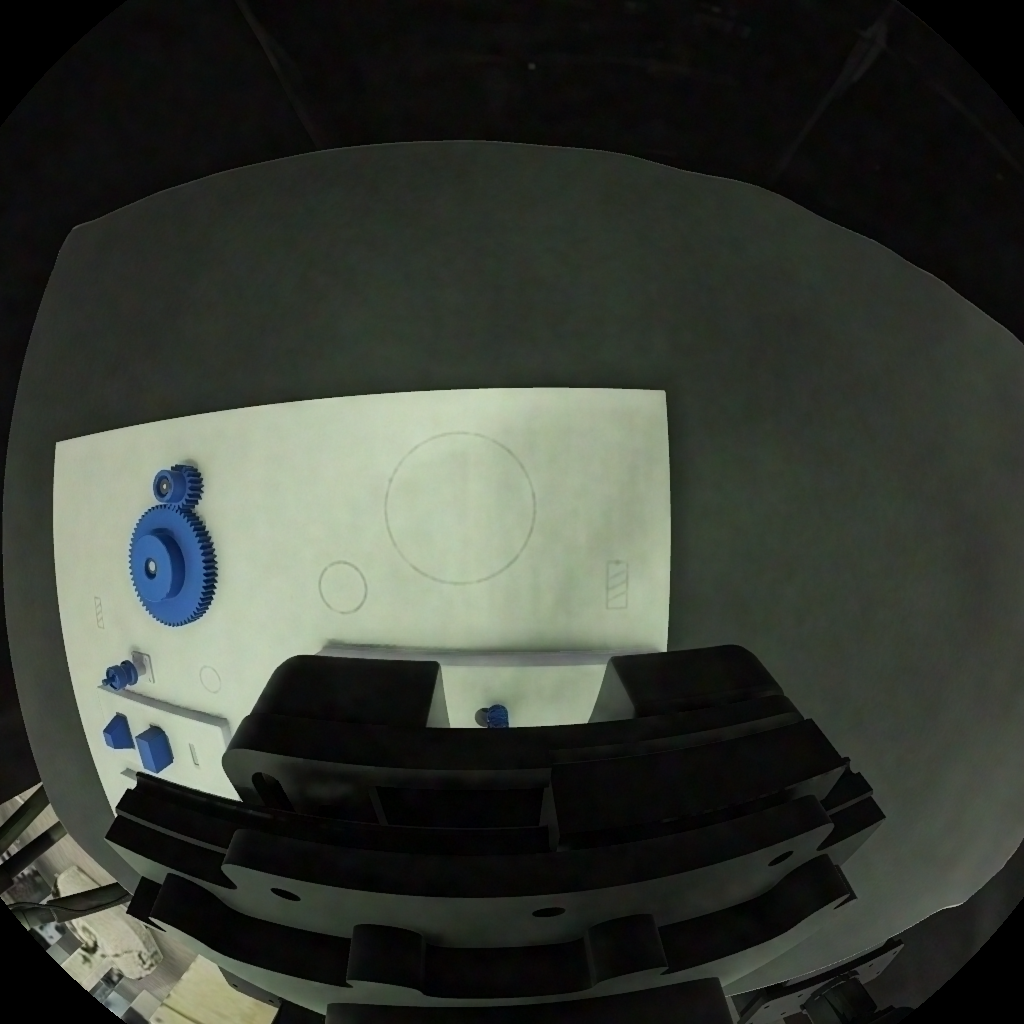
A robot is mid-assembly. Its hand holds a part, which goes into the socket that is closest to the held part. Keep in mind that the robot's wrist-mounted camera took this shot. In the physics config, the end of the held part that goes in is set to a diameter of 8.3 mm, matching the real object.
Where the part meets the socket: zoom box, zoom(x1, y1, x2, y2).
zoom(450, 660, 550, 760)
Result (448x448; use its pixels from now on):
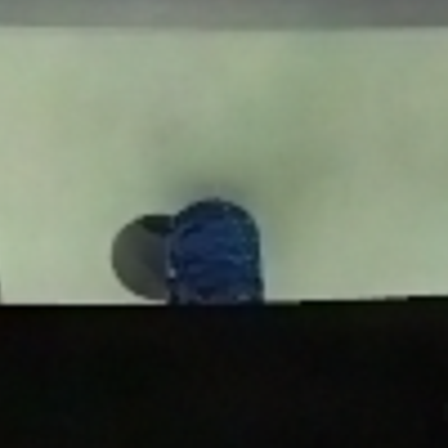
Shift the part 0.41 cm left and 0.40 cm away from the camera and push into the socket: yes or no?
No. Tilt the part's back end 5° left and 5° toward the camera, pivoting on its leading end. Then make that move, and push it straight in.
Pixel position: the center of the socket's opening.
(160,259)
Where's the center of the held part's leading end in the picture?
(211,235)
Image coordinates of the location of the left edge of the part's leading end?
(164,229)
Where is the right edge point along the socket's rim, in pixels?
(210,266)
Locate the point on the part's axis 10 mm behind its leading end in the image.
(214,294)
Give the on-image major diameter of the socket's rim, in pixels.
100
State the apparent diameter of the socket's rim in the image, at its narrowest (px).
86
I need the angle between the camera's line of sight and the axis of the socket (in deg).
27
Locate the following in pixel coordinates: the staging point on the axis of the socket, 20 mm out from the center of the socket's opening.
(141,364)
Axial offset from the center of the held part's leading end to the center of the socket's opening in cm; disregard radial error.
0.15 cm
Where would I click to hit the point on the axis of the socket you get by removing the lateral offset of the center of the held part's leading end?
(159,266)
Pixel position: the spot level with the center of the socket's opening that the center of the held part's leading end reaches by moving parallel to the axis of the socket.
(212,227)
